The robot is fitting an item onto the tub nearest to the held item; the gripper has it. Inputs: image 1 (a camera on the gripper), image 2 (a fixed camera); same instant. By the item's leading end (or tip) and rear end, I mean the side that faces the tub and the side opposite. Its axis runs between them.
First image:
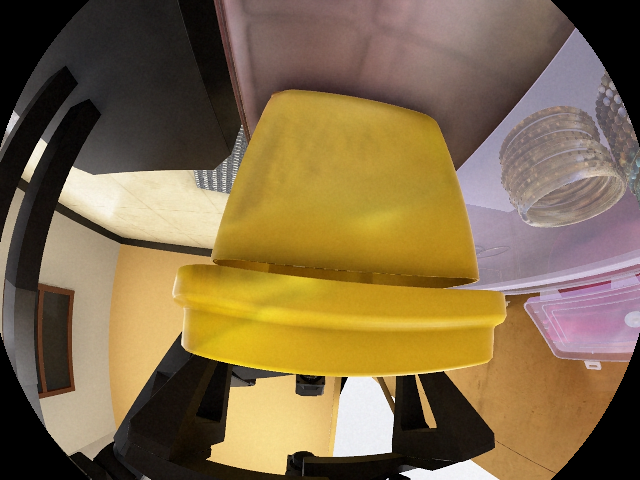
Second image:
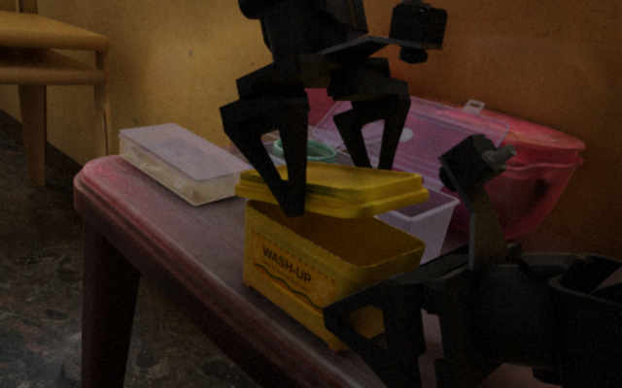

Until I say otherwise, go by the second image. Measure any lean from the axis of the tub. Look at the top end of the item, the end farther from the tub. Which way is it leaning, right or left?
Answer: Left
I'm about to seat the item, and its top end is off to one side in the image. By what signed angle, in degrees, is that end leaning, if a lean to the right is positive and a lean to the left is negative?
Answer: -10.8°
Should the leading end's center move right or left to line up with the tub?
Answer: Right
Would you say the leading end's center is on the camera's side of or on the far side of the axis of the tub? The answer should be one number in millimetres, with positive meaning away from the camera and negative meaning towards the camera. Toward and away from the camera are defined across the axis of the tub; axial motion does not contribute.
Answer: 4
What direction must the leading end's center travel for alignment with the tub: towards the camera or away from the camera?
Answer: Towards
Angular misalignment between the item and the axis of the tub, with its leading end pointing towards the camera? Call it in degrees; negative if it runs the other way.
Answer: 7.3
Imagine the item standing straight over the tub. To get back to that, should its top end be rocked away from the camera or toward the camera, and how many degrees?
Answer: Toward the camera, 7.3 degrees.
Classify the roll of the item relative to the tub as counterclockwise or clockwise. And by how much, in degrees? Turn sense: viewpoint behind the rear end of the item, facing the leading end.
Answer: 0.8° clockwise
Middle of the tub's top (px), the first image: [330, 290]
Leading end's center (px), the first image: [325, 328]
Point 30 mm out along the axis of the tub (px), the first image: [326, 349]
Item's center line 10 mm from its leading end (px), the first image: [324, 349]
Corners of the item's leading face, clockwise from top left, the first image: [152, 247], [524, 288], [370, 342], [250, 331]
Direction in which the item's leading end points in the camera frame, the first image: [0.08, -0.86, 0.50]
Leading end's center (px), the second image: [327, 196]
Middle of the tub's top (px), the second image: [332, 222]
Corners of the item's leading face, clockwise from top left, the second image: [225, 194], [308, 179], [438, 198], [355, 222]
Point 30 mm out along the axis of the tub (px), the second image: [339, 185]
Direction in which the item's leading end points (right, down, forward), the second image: [0.02, 0.98, 0.19]
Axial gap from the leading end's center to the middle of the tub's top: 18 mm
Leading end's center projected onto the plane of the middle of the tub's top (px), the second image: [323, 219]
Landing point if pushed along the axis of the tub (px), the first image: [328, 288]
